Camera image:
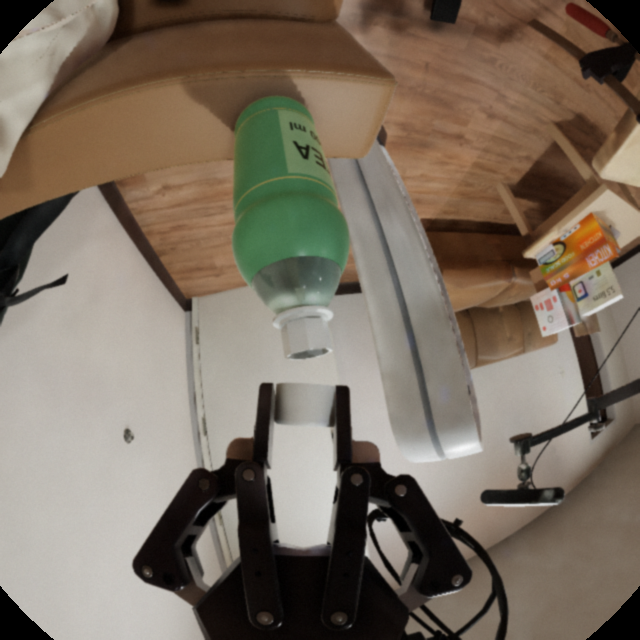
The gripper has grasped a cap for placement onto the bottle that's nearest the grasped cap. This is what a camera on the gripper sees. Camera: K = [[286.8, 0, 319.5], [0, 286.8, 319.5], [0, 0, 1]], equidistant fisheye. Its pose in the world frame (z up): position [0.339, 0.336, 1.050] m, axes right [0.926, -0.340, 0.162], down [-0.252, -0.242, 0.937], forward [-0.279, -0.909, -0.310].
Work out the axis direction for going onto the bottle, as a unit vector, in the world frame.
[0.00, 0.00, -1.00]

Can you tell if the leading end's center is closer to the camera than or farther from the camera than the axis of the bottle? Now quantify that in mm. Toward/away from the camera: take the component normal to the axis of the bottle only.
Hard to tell from this view: probably between 11.0 mm closer and 0.0 mm. A closer look or another angle would help.

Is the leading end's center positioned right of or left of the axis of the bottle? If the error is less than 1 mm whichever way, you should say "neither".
Left

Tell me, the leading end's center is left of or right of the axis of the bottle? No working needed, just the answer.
Left

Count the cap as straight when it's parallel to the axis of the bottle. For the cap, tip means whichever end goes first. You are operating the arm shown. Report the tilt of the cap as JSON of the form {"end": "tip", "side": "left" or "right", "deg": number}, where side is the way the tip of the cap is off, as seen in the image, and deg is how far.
{"end": "tip", "side": "right", "deg": 12}

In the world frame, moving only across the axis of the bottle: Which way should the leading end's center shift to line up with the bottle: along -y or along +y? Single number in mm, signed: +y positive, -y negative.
-3.1

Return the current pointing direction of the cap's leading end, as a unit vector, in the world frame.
[0.19, -0.08, -0.98]
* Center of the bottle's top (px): (309, 354)
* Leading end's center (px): (307, 386)
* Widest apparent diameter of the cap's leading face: 62 px
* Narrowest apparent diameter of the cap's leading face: 6 px
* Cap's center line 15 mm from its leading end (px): (305, 417)
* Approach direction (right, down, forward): [-0.16, -0.94, 0.31]
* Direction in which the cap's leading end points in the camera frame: [0.04, -0.94, 0.33]
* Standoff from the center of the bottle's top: 16.2 mm
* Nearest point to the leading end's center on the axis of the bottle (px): (314, 385)
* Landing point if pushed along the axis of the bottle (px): (302, 354)
